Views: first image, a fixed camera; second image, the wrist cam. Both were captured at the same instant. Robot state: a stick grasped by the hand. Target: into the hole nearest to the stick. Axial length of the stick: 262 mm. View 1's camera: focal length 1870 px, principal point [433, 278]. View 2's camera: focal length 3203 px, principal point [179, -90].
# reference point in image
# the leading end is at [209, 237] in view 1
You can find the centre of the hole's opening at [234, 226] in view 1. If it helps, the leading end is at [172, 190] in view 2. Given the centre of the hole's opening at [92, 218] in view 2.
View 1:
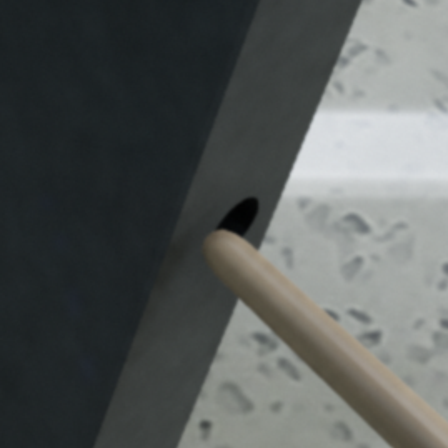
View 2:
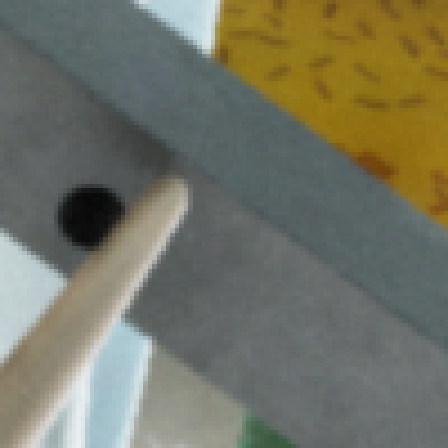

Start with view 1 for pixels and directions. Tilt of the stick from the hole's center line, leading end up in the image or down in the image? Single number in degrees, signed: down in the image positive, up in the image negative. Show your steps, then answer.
Leading end at [209, 237]
20 mm back along its center line: [391, 408]
If it were straight, that would be at [398, 393]
The difference has a component of 16.5 px down in the image
At about 13.04 px/mm, that's 16.5 / 13.04 = 1.3 mm
Its back end leans asin(1.3 / 20) = 4° that way, so its leading end points up in the image
So: -4
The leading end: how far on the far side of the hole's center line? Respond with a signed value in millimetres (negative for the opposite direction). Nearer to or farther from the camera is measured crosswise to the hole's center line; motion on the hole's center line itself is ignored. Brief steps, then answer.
View 1: leading end at [209, 237], hole at [234, 226]
View 2: leading end at [172, 190], hole at [92, 218]
Let g be the gap along the axis, d the offset away from view 1's camera, and s the offset downward in view 1
s ≈ 2.0 mm
In view 1 it looks -1.0 mm out along the axis: 0.94 g + 0.35 d = -1.0
In view 2 it looks 5.7 mm across the axis (right is positive): -0.85 d - 0.53 s = 5.7
Solving: g = 1.9 mm, d = -8.0 mm
So: -8.0
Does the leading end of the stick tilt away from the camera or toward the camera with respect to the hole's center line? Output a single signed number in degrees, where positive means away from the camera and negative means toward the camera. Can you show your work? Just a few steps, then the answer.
Leading end at [209, 237]
20 mm back along its center line: [391, 408]
If it were straight, that would be at [398, 393]
The difference has a component of 5.3 px away from the camera
At about 3.05 px/mm, that's 5.3 / 3.05 = 1.7 mm
Its back end leans asin(1.7 / 20) = 5° that way, so its leading end points toward the camera
So: -5
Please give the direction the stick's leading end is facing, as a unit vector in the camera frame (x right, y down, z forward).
[-0.73, -0.66, 0.18]
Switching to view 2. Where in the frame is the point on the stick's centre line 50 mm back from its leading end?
[33, 383]
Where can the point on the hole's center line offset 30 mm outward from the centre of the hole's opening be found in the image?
[43, 344]
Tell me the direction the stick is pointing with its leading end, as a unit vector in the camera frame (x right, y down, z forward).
[0.20, -0.20, 0.96]
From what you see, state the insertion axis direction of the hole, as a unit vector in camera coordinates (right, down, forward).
[0.10, -0.24, 0.96]
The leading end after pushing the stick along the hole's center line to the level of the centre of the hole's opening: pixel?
[175, 182]
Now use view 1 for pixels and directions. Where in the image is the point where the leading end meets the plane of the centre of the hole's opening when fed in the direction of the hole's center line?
[191, 222]
